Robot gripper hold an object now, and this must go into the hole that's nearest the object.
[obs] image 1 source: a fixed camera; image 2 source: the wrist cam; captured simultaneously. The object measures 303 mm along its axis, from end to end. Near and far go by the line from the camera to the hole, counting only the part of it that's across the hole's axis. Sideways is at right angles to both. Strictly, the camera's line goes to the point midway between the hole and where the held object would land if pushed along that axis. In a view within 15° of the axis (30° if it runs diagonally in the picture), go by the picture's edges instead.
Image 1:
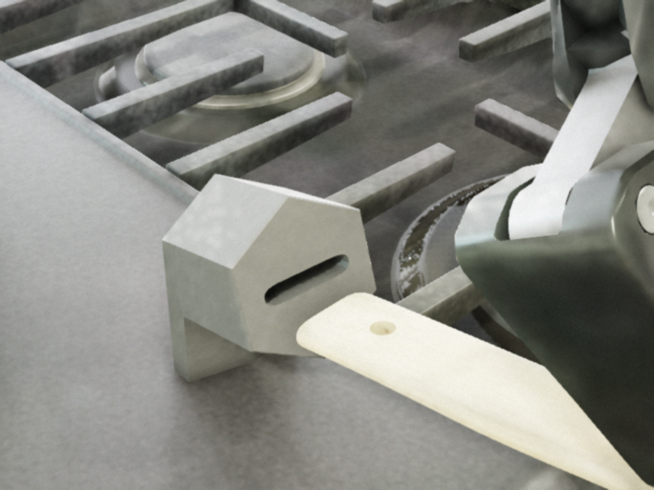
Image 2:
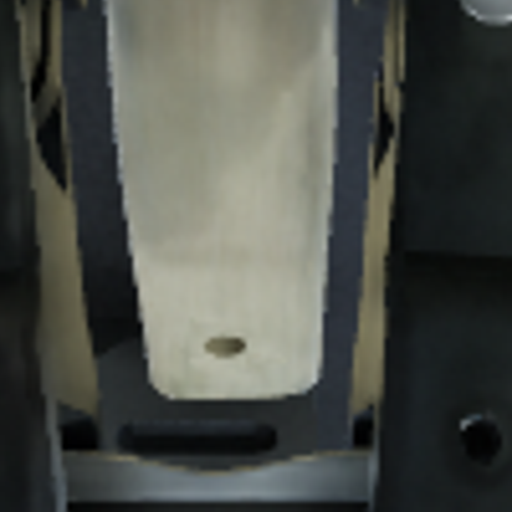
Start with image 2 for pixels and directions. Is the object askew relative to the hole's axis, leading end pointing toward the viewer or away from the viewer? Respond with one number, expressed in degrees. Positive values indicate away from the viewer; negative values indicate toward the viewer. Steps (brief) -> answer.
Leading end at x=235, y=385
50 mm back along its center line: x=228, y=212
If it were straight, that would be at x=299, y=267
The difference has a component of 19.7 px away from the viewer
At about 6.91 px/mm, that's 19.7 / 6.91 = 2.9 mm
Its back end leans asin(2.9 / 50) = 3° that way, so its leading end points toward the viewer
=> -3
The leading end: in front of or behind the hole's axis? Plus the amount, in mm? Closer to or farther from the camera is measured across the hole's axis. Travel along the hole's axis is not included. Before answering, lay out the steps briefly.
Image 2: leading end at x=235, y=385, hole at x=197, y=437
Image 1: leading end at x=327, y=315, hole at x=307, y=279
Let g be the gap along the axis, d the offset away from image 2's camera, and s the offset to the right in image 2
s ≈ 1.4 mm
In image 2 it looks 10.3 mm out along the axis: 0.31 g + 0.95 d - 0.01 s = 10.3
In image 1 it looks 8.0 mm out along the axis: 0.6 g + 0.16 d - 0.79 s = 8.0
Solving: g = 13.5 mm, d = 6.5 mm
=> 6.5 mm behind
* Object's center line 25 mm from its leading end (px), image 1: x=403, y=348
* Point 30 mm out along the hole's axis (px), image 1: x=376, y=306
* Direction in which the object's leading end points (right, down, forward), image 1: [-0.73, -0.27, 0.63]
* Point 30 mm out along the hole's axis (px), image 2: x=225, y=383
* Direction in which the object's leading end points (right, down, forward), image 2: [0.00, 0.65, 0.76]
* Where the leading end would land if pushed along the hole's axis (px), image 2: x=222, y=409
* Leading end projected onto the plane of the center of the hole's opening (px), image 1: x=298, y=303
